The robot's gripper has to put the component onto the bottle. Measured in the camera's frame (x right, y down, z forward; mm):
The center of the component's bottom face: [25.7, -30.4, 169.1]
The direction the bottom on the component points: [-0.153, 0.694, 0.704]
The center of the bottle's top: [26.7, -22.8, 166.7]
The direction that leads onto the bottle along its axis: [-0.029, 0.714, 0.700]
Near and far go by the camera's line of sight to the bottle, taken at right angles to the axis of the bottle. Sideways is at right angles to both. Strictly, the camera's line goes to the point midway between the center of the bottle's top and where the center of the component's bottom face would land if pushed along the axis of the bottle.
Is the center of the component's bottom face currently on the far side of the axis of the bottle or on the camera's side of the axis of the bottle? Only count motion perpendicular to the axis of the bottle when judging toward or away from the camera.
Far side
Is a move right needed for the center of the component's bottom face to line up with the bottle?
Yes
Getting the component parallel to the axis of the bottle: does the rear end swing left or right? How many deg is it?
Left, 7°
